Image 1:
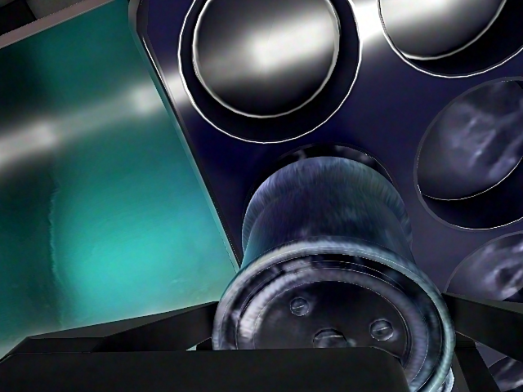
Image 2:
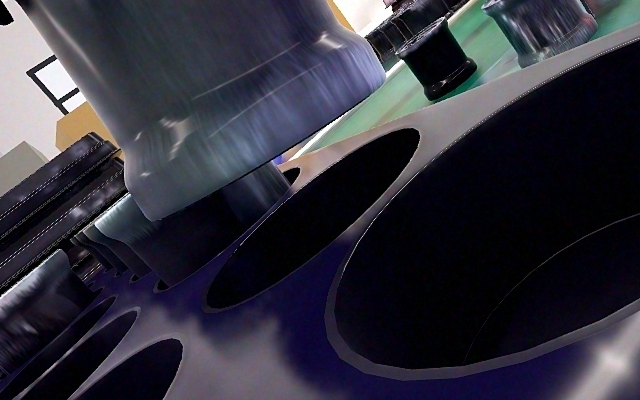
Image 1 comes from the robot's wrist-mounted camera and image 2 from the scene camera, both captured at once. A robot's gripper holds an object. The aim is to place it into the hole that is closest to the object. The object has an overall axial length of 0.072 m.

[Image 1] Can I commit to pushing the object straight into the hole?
Not yet. Tilt the object's tail end 8 degrees right, pivoting on its leading end. Shift the object 0.8 mm right and 3.9 mm away from the camera. Then guide it straight in.
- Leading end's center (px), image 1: x=324, y=230
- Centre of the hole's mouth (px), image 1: x=321, y=216
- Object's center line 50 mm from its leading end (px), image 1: x=327, y=303
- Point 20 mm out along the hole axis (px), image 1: x=328, y=236
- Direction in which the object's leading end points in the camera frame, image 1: [0.10, -0.43, 0.90]
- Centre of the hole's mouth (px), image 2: x=309, y=212
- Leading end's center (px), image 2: x=269, y=149
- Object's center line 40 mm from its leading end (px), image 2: x=184, y=10
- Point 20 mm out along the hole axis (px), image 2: x=263, y=155
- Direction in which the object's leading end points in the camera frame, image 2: [0.51, 0.84, 0.19]
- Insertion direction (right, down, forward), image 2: [0.61, 0.76, 0.22]
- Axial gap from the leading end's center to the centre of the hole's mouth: 20.7 mm
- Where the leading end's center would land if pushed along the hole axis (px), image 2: x=318, y=209
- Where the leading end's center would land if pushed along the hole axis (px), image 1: x=317, y=210
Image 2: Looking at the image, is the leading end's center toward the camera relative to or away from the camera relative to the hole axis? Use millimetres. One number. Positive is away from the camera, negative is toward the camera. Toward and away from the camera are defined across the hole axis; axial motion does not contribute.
-3.3
